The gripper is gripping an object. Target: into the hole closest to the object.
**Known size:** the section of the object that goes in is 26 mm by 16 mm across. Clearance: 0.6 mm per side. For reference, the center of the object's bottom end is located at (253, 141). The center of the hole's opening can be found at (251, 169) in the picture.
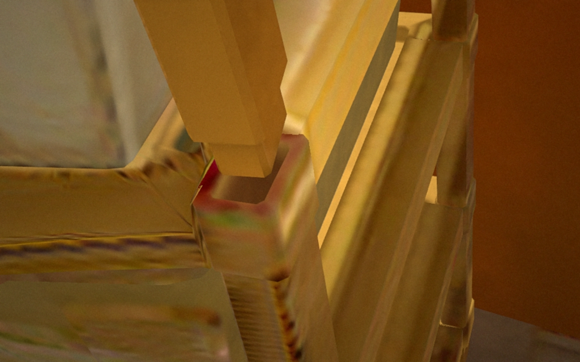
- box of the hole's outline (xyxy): [206, 137, 293, 205]
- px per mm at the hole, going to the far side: 2.2
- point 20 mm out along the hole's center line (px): (239, 117)
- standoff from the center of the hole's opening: 5.0 mm
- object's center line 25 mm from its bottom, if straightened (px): (238, 73)
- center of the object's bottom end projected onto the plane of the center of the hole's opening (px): (256, 154)
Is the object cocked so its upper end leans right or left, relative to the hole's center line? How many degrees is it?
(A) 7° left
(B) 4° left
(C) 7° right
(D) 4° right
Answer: B
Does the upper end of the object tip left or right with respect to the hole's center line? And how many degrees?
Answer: 4° left
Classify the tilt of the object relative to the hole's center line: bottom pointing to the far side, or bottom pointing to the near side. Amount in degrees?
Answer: 9° to the far side
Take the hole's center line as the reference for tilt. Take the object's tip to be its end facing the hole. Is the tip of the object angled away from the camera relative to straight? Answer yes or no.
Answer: yes
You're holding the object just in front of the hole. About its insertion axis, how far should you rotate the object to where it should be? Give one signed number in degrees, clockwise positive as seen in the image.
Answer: +6°
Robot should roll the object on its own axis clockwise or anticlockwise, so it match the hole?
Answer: clockwise
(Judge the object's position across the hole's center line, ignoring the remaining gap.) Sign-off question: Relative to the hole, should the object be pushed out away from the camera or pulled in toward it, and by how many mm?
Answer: In toward the camera, 6.5 mm
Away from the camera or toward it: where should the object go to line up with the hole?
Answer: Toward it
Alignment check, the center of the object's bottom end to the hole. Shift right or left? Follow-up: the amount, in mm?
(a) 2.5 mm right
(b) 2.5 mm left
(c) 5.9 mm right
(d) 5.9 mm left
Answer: b
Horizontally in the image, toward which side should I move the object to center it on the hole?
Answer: The left.
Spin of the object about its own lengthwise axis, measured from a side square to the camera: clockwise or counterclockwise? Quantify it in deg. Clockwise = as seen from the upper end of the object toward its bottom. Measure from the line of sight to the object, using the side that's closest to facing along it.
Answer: 27° clockwise
